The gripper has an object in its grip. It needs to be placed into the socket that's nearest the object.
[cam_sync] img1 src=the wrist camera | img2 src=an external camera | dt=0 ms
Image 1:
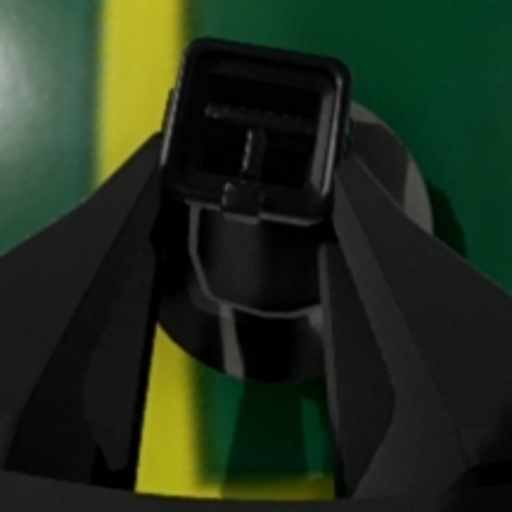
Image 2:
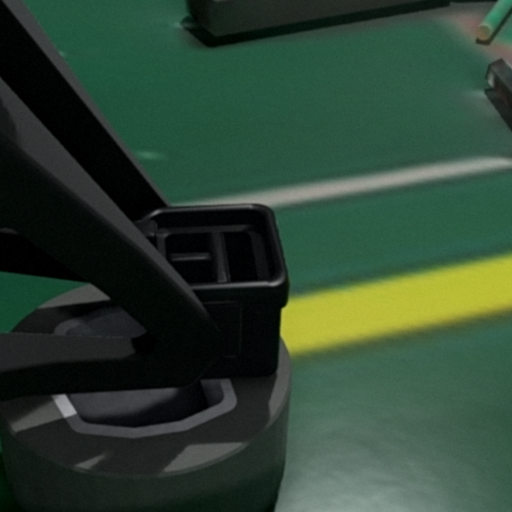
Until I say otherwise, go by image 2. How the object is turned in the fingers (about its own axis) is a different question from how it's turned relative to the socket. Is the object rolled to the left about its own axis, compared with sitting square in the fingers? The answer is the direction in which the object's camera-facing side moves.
Yes

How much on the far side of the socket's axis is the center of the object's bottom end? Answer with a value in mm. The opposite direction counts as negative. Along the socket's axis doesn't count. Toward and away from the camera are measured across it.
7.4

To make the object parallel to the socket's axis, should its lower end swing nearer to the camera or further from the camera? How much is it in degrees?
1° further

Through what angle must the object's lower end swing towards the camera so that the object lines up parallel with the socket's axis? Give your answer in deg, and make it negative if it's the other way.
-1

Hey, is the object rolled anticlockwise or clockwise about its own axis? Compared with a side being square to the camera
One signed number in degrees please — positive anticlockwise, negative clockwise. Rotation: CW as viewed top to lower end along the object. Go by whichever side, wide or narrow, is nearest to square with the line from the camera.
4

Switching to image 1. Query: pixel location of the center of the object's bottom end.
(258, 152)

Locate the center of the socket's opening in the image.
(280, 230)

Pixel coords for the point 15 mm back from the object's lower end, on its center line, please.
(257, 135)

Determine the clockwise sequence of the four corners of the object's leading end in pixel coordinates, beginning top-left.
(204, 80), (335, 102), (316, 227), (178, 203)

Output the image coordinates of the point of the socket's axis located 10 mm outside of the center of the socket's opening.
(282, 225)

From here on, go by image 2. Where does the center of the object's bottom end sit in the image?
(210, 337)

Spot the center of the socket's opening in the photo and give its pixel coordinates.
(142, 364)

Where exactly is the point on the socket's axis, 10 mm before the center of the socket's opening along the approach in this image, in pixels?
(140, 326)

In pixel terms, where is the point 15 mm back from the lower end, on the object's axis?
(210, 280)

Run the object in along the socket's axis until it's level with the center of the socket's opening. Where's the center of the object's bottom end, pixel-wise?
(210, 339)

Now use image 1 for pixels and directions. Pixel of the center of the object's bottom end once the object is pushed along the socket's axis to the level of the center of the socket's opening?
(258, 153)

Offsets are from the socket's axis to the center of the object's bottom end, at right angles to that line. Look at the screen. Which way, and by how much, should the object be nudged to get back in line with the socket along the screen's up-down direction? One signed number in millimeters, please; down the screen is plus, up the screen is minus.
+15.5 mm

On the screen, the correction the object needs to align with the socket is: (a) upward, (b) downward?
(b) downward
